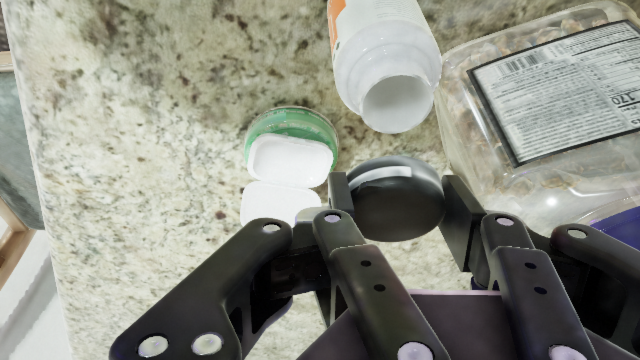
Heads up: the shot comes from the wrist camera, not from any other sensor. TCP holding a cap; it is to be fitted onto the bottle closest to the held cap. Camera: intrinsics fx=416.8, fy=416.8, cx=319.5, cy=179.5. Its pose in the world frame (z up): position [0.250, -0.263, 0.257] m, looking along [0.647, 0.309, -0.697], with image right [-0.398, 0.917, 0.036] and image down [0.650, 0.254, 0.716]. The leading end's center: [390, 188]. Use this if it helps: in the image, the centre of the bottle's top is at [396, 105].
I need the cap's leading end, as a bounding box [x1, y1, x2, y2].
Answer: [341, 154, 440, 216]
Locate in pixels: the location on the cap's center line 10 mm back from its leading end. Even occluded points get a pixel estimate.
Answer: [392, 208]
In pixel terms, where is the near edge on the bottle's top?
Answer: [389, 73]
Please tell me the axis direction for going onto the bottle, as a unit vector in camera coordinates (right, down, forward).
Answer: [-0.04, -0.72, 0.70]
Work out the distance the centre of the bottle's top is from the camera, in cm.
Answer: 18.5 cm
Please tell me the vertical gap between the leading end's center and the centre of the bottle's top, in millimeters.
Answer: 31.3 mm
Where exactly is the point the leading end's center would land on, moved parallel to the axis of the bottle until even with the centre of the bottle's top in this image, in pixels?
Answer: [379, 138]
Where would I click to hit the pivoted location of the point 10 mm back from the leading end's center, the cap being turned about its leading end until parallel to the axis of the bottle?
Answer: [394, 206]
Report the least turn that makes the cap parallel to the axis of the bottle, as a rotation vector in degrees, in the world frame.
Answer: [-1, -6, 0]
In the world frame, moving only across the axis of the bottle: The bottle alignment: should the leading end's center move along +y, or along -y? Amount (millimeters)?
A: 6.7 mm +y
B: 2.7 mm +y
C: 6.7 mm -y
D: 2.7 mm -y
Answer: D
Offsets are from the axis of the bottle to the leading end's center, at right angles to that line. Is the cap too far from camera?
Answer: Yes
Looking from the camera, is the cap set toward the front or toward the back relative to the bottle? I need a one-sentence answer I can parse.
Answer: It is set toward the back.
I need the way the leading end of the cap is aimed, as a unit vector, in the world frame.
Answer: [-0.10, 0.02, -0.99]
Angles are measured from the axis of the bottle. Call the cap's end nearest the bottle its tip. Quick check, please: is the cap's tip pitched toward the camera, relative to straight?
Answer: Yes
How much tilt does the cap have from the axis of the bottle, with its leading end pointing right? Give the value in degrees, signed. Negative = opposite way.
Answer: +5
